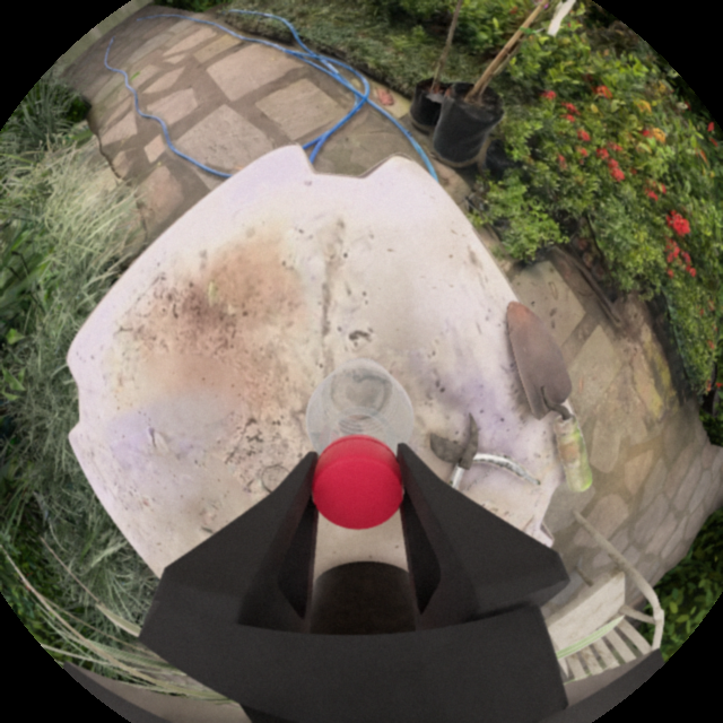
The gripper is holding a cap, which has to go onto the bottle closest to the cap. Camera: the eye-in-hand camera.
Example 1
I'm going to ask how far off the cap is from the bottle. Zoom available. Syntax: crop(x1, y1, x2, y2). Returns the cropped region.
crop(270, 390, 410, 530)
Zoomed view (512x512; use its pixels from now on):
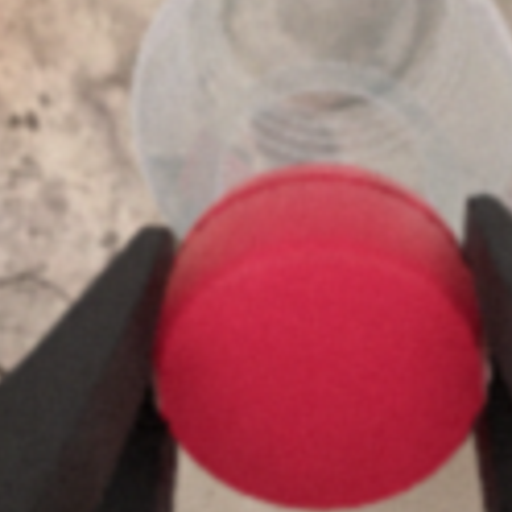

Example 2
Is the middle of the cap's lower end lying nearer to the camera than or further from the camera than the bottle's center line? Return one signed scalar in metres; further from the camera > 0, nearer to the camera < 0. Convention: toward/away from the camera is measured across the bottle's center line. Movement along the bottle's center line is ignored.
0.0053

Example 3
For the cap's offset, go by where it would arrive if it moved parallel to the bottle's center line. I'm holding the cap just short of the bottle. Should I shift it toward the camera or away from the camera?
I should shift it toward the camera.

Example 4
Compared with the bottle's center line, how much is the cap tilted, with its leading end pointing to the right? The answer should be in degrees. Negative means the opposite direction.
-1

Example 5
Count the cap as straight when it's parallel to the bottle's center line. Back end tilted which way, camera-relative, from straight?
Away from the camera.

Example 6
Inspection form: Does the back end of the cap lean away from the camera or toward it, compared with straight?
The back end leans 5° away from the camera.

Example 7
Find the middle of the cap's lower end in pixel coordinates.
[321, 299]

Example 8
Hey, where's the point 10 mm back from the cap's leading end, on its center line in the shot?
[320, 348]

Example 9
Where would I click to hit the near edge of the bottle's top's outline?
[326, 131]

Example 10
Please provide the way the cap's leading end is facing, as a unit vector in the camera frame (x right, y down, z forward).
[-0.01, -0.13, 0.99]

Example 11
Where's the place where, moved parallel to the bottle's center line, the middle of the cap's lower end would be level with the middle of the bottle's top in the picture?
[321, 287]
